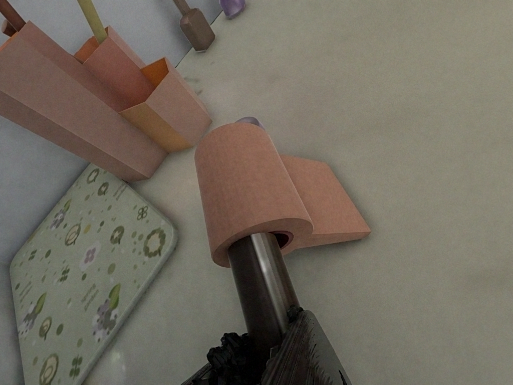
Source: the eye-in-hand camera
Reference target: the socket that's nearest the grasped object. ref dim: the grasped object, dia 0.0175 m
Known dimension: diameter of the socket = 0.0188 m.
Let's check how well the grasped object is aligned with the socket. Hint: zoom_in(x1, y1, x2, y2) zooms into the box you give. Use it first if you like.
zoom_in(200, 190, 380, 370)
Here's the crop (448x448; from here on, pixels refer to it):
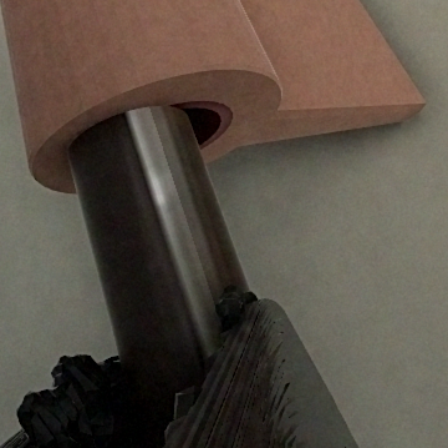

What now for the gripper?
Shift the grasped object 4 mm right and 5 mm away from the camera. Then guide it straight in.
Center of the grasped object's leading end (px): x=129, y=138
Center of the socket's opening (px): x=160, y=140
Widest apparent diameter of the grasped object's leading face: 127 px
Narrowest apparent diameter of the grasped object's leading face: 49 px
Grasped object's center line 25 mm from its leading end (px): x=191, y=340
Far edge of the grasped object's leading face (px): x=137, y=159
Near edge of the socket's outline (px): x=154, y=115
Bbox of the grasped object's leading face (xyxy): [67, 106, 188, 167]
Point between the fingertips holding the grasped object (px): x=211, y=379
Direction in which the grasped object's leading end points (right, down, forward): [-0.29, -0.77, 0.57]
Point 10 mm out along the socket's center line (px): x=182, y=207
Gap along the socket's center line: 0 mm
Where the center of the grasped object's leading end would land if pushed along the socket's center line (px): x=128, y=137
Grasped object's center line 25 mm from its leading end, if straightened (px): x=188, y=341
